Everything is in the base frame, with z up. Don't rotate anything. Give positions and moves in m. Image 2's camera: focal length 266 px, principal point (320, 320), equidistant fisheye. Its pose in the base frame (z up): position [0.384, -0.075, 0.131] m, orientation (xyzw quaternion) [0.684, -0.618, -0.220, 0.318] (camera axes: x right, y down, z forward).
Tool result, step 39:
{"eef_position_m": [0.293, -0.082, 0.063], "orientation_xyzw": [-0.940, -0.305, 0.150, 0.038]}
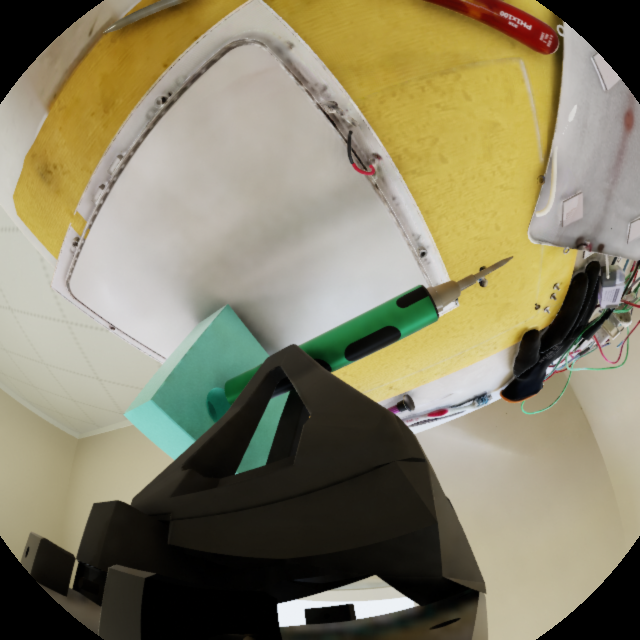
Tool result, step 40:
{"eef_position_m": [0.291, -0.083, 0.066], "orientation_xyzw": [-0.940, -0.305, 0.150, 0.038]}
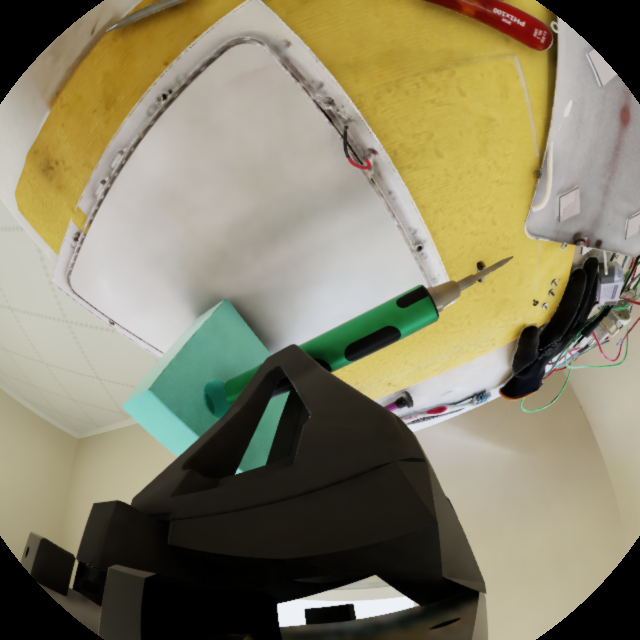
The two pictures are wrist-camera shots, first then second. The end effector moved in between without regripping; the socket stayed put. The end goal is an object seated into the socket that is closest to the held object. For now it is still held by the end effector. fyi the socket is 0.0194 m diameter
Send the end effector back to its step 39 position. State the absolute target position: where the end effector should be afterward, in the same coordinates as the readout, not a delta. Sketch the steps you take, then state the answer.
Now at [0.291, -0.083, 0.066]
Move by [0.002, 0.001, -0.003]
x: 0.291 + 0.002 = 0.293
y: -0.083 + 0.001 = -0.082
z: 0.066 - 0.003 = 0.063
Answer: [0.293, -0.082, 0.063]
